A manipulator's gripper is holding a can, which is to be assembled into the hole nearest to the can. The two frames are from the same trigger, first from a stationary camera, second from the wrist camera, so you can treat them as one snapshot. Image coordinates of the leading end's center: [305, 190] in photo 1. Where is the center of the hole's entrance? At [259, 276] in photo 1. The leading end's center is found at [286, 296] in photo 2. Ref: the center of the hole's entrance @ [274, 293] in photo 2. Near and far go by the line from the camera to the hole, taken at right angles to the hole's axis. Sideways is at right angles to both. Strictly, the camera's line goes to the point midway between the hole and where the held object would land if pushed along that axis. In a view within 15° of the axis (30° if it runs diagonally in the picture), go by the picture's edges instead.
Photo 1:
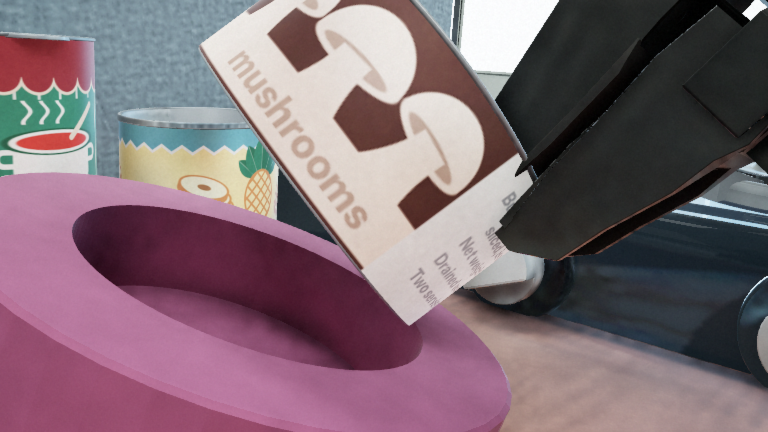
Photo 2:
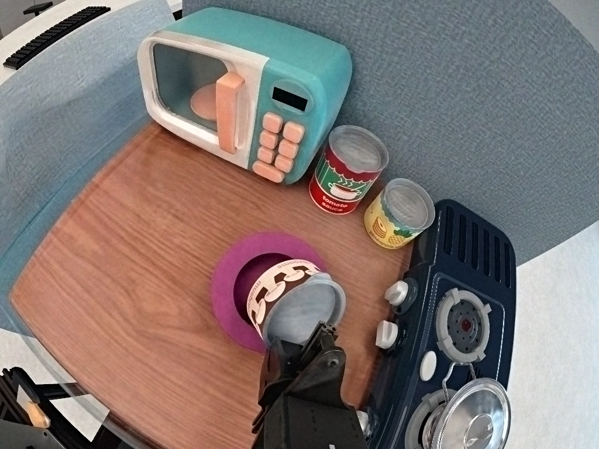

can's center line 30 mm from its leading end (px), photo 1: [427, 97]
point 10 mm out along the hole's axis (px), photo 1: [277, 228]
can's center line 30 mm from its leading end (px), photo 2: [306, 319]
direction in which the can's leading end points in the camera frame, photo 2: [-0.50, -0.34, 0.80]
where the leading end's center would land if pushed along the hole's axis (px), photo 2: [279, 294]
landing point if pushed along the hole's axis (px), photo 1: [272, 273]

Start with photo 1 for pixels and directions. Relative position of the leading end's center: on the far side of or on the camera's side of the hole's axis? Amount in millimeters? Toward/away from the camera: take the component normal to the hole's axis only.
far side, 4.6 mm

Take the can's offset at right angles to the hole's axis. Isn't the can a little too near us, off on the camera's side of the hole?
No

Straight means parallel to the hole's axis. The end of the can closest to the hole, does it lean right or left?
It leans left.

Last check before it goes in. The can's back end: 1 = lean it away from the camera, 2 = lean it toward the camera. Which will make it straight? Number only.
2

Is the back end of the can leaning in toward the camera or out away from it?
away
